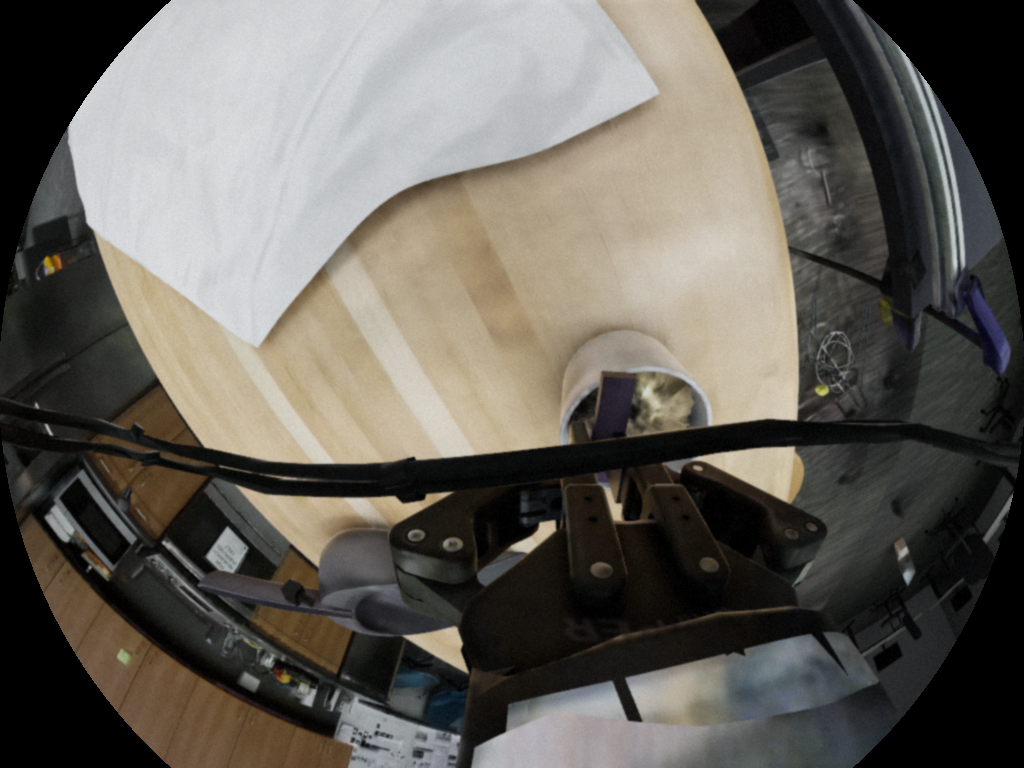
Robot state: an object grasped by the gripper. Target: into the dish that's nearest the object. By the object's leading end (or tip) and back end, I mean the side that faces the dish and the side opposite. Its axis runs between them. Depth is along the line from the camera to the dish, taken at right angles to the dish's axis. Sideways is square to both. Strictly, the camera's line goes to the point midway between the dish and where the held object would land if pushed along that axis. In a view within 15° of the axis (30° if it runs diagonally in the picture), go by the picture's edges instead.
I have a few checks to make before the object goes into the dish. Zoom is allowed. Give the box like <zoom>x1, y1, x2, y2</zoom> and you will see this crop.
<zoom>410, 200, 770, 560</zoom>
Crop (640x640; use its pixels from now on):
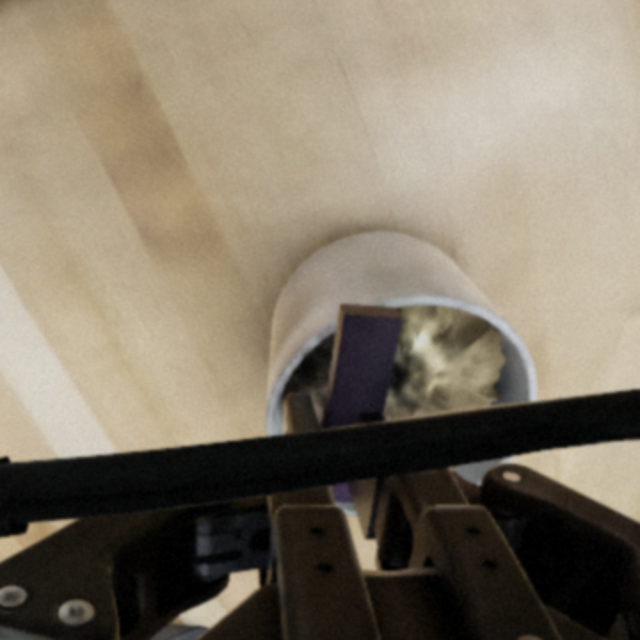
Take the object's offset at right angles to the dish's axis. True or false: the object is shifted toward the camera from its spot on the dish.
True
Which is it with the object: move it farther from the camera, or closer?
Move it farther from the camera, 23 mm.
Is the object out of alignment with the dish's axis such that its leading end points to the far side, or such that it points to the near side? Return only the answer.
Far side
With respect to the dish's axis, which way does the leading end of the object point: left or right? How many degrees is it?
3° left
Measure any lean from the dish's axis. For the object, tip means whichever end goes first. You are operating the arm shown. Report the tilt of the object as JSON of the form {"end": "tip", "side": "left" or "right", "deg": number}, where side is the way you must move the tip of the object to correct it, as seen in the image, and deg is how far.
{"end": "tip", "side": "right", "deg": 3}
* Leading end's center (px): (351, 402)
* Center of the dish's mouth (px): (406, 423)
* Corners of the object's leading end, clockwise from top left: (339, 302), (395, 307), (359, 488), (309, 485)
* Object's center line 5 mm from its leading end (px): (354, 412)
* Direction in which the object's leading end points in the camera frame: [0.09, -0.37, 0.93]
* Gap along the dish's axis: 13 mm
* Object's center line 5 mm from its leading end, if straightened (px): (354, 414)
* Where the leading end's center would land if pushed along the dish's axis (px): (345, 375)
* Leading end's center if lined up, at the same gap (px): (415, 451)
